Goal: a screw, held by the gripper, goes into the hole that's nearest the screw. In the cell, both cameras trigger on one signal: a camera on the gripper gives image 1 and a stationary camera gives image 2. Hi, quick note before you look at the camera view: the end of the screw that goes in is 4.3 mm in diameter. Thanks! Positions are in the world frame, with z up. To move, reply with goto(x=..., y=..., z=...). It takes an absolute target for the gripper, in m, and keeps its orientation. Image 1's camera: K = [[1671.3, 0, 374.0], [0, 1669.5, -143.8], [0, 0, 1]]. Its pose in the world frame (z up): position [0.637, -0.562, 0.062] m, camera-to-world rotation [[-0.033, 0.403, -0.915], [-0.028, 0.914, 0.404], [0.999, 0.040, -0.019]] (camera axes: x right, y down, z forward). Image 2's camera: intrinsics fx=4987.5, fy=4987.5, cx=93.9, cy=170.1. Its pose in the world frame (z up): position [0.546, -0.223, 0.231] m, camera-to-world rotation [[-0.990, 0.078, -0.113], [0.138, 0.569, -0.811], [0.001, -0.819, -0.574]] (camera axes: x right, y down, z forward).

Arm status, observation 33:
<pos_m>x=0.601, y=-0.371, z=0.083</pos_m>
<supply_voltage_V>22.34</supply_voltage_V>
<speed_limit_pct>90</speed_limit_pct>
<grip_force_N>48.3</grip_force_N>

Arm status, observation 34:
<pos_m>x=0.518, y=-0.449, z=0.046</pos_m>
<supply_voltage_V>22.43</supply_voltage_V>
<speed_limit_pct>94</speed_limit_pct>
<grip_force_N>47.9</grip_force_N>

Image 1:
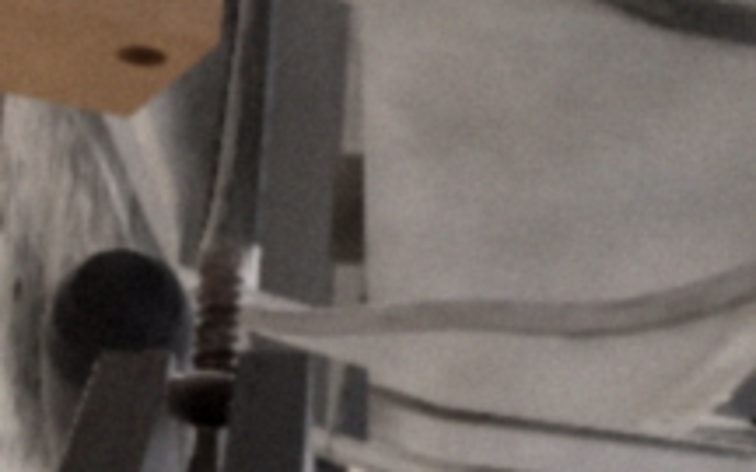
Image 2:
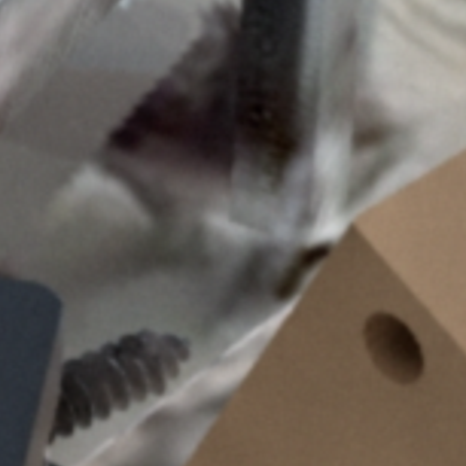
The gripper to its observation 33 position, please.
goto(x=0.601, y=-0.371, z=0.083)

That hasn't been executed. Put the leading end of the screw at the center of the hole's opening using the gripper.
goto(x=0.503, y=-0.460, z=0.036)

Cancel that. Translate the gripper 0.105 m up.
goto(x=0.518, y=-0.449, z=0.151)
